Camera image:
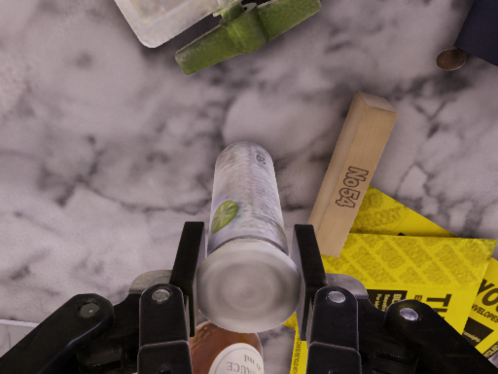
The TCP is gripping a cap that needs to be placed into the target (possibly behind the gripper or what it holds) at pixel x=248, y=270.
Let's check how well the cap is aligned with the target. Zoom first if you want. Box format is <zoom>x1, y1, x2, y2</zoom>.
<zoom>180, 150, 340, 310</zoom>
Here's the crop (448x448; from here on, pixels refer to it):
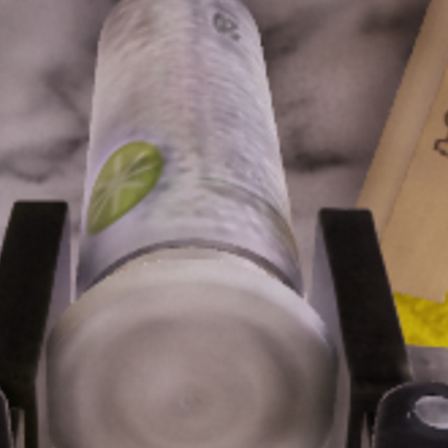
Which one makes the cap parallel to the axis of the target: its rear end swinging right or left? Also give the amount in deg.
1° right
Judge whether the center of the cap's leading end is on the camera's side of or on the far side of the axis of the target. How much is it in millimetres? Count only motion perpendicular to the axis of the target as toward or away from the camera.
1.5 mm to the camera's side
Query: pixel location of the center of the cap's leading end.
(189, 342)
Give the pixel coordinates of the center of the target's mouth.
(190, 338)
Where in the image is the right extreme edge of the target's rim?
(303, 334)
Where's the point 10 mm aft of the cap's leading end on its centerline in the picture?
(189, 396)
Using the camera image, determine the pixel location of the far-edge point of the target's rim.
(193, 425)
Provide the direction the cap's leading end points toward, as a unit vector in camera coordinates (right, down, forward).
[0.00, -0.45, 0.89]
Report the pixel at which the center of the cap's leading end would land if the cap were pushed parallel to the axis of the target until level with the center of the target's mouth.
(189, 328)
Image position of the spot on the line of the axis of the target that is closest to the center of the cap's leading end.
(191, 352)
